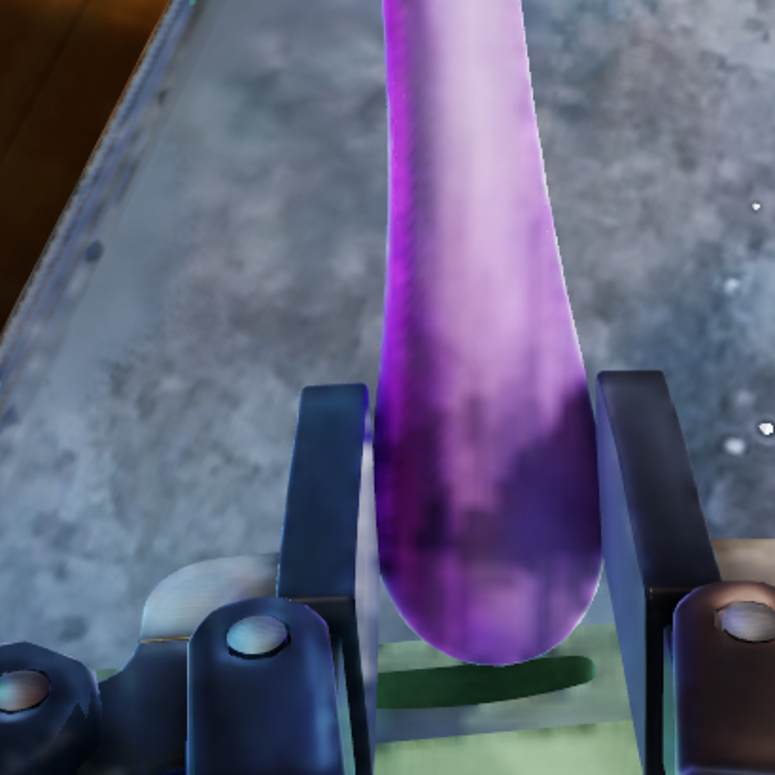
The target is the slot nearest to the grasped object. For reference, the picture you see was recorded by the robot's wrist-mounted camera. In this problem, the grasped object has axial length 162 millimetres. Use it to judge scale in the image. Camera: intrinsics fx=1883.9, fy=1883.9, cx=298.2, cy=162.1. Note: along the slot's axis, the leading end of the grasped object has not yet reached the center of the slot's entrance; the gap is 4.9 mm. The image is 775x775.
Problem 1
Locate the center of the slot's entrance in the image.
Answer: (463, 684)
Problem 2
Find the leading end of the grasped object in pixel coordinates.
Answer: (504, 651)
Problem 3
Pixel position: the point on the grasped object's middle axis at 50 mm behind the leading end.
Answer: (464, 198)
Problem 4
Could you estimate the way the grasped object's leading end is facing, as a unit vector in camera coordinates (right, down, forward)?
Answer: [0.11, 0.95, 0.28]
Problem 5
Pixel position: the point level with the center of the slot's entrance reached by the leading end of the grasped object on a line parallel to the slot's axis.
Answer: (508, 698)
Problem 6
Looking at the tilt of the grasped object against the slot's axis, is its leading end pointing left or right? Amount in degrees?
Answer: 0 degrees
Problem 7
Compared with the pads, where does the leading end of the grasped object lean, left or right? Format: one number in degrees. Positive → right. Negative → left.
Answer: 2
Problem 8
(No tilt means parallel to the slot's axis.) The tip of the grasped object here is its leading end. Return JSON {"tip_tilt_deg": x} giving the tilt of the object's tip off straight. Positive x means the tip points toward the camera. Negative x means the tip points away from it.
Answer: {"tip_tilt_deg": -13}
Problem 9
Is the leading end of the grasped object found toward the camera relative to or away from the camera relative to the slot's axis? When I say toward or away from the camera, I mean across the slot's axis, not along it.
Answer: Toward
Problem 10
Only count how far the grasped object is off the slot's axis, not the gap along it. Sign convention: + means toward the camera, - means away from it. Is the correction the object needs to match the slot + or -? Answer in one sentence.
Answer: The correction is -.
